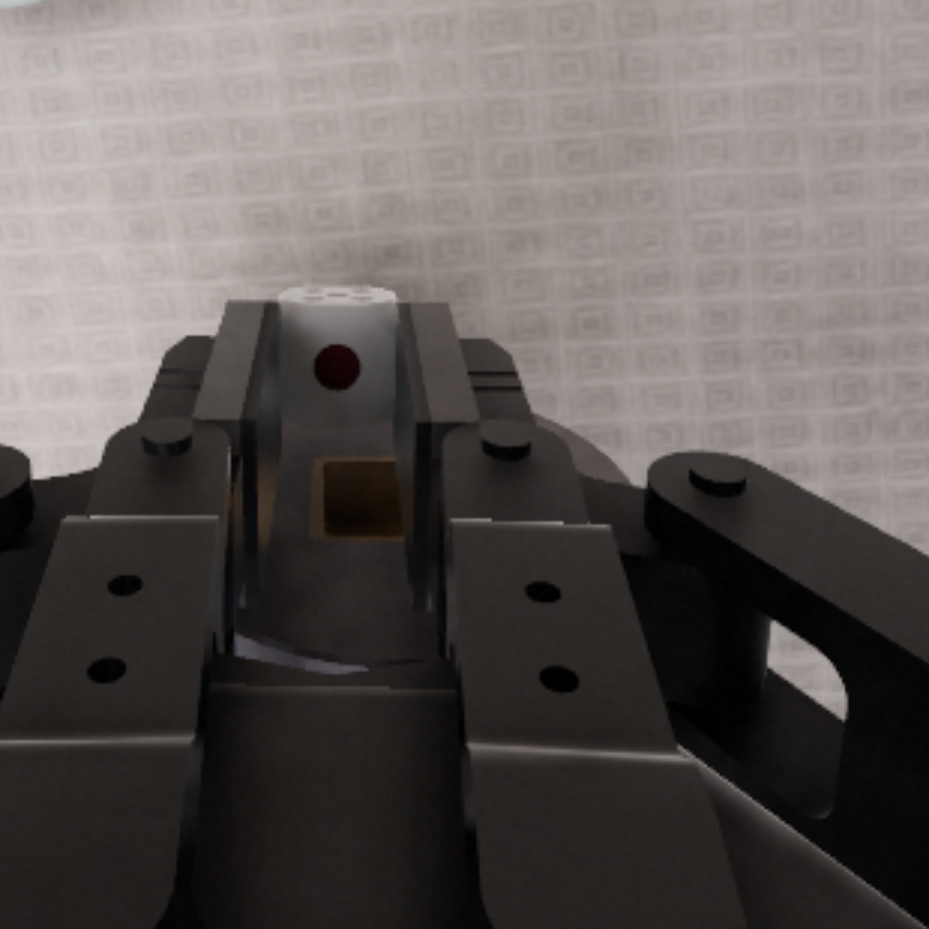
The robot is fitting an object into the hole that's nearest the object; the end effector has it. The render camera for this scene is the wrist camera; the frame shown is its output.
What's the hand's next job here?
Tilt the object's tail end 12° closer to the camera, pivoting on its leading end. Move the object 7.2 mm right and 8.1 mm closer to the camera. Then guide it straight in.
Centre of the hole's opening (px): [391, 496]
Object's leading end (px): [337, 412]
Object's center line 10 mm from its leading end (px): [337, 341]
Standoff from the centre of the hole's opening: 8.1 mm
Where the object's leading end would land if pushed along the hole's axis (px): [338, 465]
